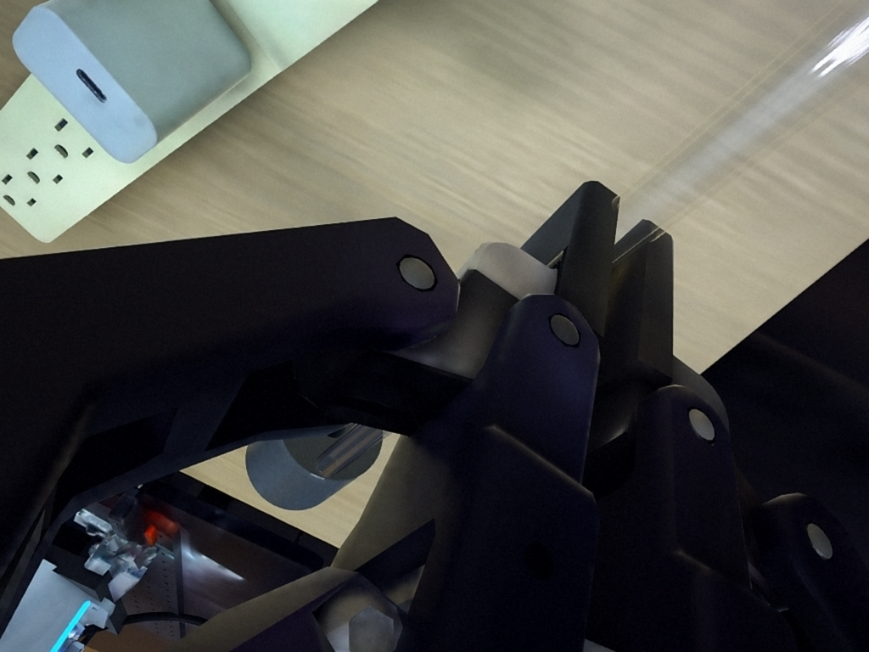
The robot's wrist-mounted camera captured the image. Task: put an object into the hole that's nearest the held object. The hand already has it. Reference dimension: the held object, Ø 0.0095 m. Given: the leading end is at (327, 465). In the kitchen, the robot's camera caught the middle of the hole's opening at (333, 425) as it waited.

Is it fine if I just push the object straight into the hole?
No. Tilt the object's tail end 4° right and 5° up in the image, pivoting on its leading end. Move the object 1.9 mm right and 18.2 mm up in the image. Then guide it straight in.

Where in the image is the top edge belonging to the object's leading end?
(328, 453)

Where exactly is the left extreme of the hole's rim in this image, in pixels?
(320, 422)

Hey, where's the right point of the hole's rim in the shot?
(345, 428)

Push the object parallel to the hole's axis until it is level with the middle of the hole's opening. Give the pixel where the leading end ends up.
(324, 467)

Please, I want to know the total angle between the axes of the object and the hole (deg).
6
